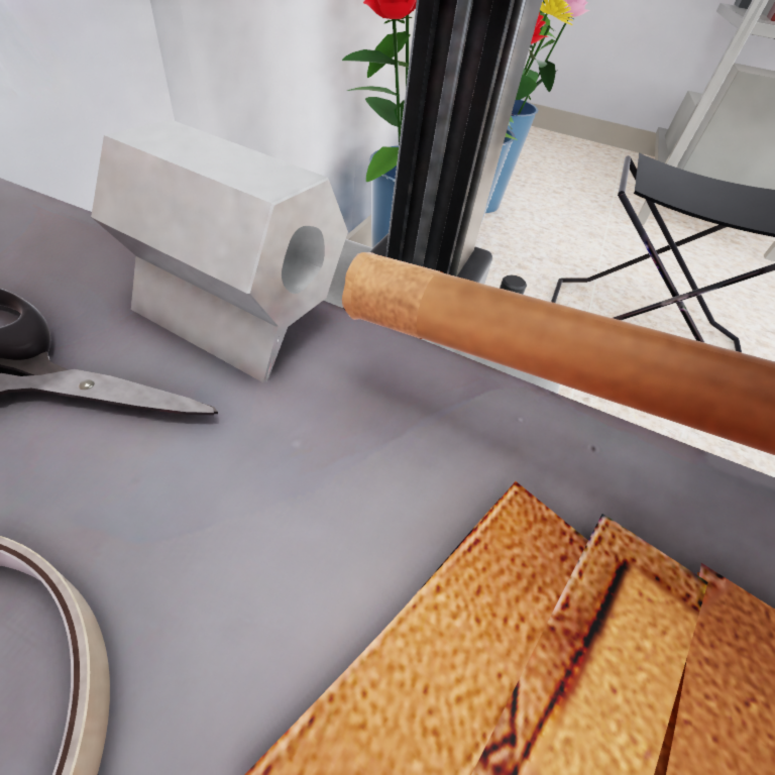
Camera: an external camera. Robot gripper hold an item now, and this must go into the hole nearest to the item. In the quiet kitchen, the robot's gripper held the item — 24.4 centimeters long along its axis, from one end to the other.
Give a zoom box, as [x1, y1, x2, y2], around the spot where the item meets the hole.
[210, 90, 600, 480]
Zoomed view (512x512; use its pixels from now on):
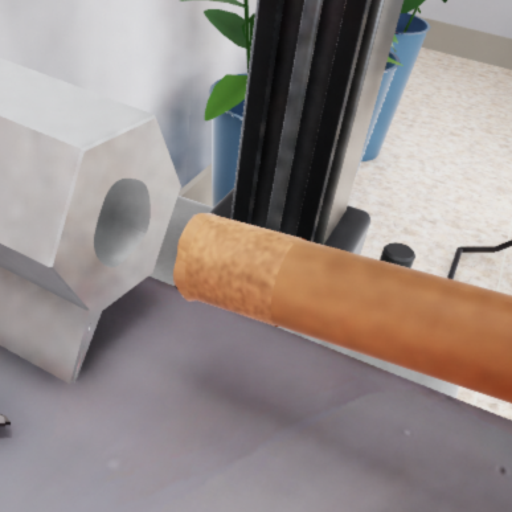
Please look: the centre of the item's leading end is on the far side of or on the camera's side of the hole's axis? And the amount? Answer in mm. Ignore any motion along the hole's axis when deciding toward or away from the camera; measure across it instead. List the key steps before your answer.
Leading end at (194, 254), hole at (124, 222)
Gap along the axis ≈ 19.1 mm
Pushed straight in, it lands at (122, 223)
Its miss has a component of 0.6 px towards the camera
Scale that way ≈ 2.49 px/mm
Offset = 0.6 / 2.49 = 0.2 mm
Answer: camera's side, 0.2 mm
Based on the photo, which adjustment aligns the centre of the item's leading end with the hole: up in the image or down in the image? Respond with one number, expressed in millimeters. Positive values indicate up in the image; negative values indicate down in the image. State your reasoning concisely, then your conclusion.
Leading end at (194, 254), hole at (124, 222)
Gap along the axis ≈ 19.1 mm
Pushed straight in, it lands at (122, 223)
Its miss has a component of 1.3 px down in the image
Scale that way ≈ 4.56 px/mm
Offset = 1.3 / 4.56 = 0.3 mm
Answer: +0.3
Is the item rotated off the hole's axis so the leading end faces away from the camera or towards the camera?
away
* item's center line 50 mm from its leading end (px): (425, 323)
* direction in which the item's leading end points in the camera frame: [-0.87, -0.34, 0.37]
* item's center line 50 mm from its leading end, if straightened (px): (415, 351)
